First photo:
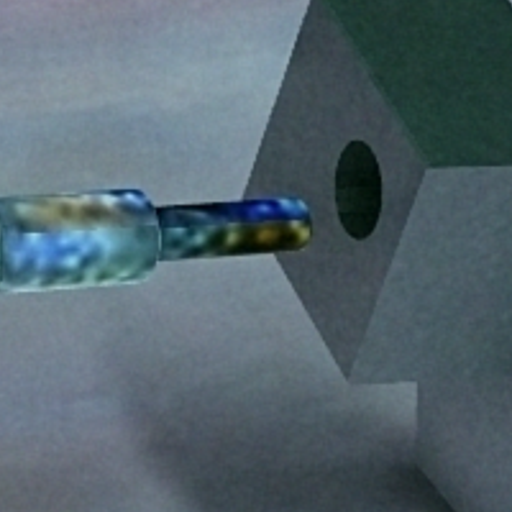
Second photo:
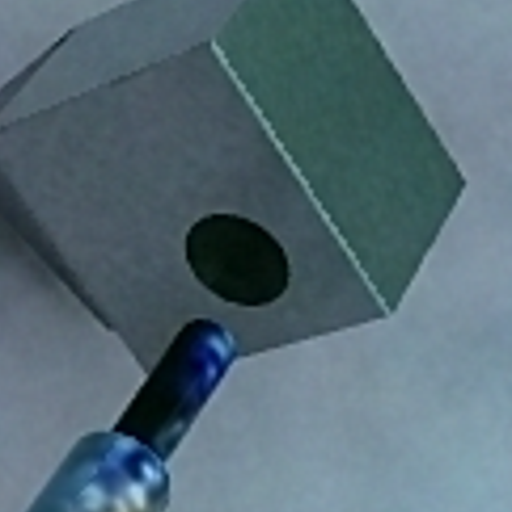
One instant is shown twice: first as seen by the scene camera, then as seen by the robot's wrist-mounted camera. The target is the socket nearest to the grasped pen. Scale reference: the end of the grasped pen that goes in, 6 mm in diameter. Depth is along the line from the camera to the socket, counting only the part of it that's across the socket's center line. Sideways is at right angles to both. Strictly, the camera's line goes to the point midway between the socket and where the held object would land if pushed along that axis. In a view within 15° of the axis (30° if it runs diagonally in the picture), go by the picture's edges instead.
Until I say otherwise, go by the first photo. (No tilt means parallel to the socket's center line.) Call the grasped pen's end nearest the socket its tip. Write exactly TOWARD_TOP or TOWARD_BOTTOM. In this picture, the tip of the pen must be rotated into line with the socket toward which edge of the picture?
TOWARD_BOTTOM
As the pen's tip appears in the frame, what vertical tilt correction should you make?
Tip tilted down
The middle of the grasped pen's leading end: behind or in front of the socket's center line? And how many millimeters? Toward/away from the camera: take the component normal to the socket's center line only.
In front, 1.6 mm
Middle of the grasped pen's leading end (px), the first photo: [303, 224]
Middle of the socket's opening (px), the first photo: [358, 189]
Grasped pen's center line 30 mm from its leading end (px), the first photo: [51, 241]
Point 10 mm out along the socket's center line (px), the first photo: [277, 192]
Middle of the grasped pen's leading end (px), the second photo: [211, 338]
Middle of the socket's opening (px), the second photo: [236, 260]
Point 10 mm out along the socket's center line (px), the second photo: [196, 320]
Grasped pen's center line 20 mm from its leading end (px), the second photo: [120, 473]
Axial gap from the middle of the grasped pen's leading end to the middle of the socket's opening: 7.8 mm
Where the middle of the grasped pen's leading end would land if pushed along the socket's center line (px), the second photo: [242, 292]
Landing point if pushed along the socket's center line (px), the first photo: [365, 221]
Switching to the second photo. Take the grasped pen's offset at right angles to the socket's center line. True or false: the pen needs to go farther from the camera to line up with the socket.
False
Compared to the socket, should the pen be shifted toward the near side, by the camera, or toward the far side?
Toward the near side, 3.2 mm.
